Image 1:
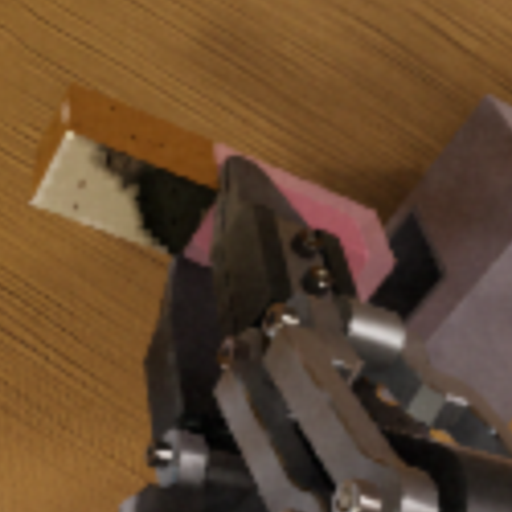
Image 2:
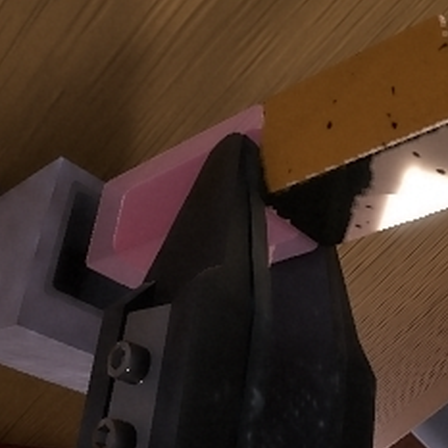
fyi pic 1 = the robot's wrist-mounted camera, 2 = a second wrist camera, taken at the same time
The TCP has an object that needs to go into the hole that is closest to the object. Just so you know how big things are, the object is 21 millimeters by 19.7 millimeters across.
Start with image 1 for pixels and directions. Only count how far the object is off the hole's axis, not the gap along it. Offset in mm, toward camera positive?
-1.5 mm
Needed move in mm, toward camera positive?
1.5 mm
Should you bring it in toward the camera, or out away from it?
In toward the camera
